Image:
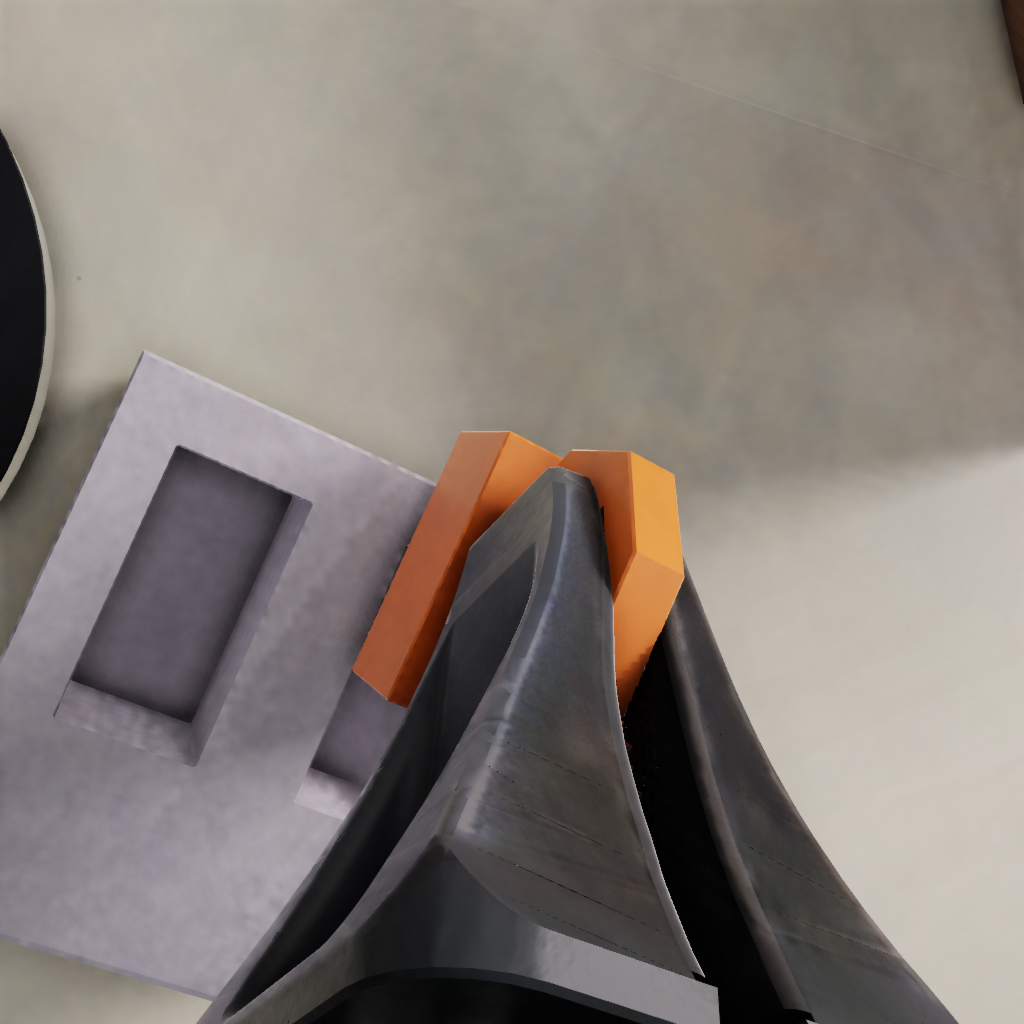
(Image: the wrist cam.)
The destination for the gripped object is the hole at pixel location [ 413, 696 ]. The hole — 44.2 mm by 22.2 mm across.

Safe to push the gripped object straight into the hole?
Not yet. Swing the gripped object's rear end 4.1 deg left, pivoting on its leading end. Move the gripped object 5.3 mm left and 20.7 mm down in the image. Then guide it straight in.
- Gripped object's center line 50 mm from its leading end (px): (594, 621)
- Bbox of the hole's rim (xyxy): [293, 543, 528, 847]
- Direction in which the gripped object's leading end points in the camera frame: [-0.36, -0.06, 0.93]
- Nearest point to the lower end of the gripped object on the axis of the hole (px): (424, 707)
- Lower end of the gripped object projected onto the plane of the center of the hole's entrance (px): (445, 567)
